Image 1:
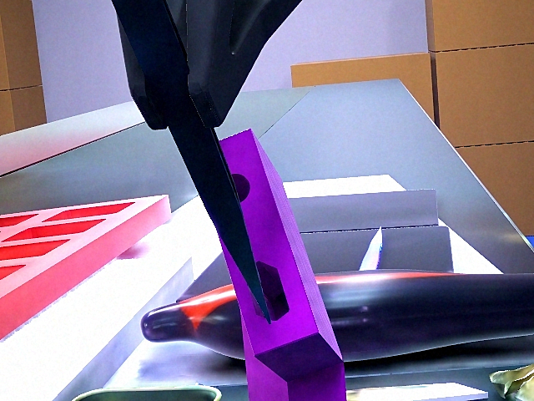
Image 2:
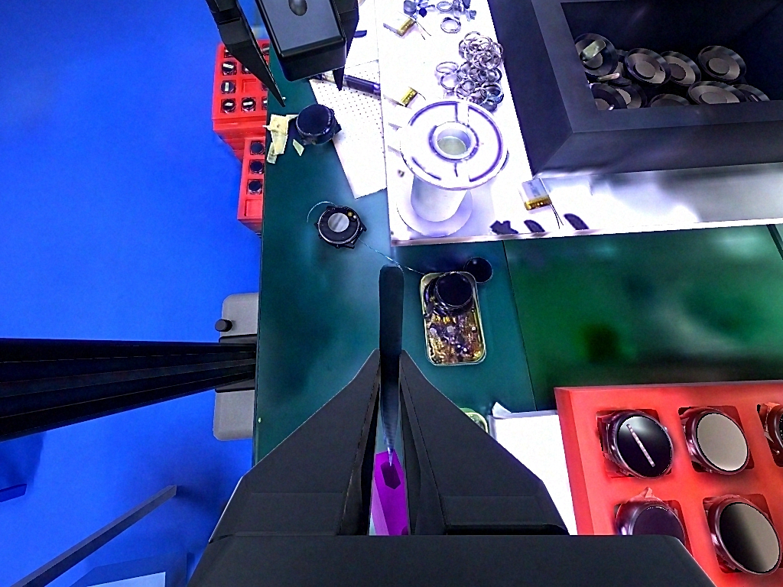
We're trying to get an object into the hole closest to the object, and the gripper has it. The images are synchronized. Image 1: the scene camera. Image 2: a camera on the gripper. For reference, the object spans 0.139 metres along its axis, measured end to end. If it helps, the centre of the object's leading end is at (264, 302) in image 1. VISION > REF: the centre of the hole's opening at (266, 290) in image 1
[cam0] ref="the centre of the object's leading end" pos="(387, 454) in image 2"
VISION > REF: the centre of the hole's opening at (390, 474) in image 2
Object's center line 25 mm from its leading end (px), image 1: (244, 254)
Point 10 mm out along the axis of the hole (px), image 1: (258, 281)
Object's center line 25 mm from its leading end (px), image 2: (388, 434)
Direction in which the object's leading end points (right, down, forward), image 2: [-0.02, 0.85, 0.53]
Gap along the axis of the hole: 10 mm
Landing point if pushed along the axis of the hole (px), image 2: (387, 465)
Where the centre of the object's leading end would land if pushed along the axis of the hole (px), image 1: (273, 311)
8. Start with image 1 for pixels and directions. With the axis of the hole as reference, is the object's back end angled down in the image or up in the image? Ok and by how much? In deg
15.4 degrees up
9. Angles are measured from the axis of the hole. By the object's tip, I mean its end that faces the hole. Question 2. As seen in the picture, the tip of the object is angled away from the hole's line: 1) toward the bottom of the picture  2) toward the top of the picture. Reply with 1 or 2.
1
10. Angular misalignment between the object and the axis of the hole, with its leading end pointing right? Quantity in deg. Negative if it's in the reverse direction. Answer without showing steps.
-1.1
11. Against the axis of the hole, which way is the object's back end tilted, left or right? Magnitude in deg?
1.1 degrees right
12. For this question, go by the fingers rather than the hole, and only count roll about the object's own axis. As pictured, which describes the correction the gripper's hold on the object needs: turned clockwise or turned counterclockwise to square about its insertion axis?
It needs to be turned clockwise.
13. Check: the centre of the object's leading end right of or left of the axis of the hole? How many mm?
2 mm right
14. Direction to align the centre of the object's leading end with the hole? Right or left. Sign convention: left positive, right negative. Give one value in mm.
+2
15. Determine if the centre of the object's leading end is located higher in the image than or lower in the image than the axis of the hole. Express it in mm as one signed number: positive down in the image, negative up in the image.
+6
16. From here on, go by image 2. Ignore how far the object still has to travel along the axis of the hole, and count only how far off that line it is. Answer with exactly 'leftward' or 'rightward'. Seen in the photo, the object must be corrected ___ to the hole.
rightward
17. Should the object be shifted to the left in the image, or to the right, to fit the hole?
It should be shifted to the right.
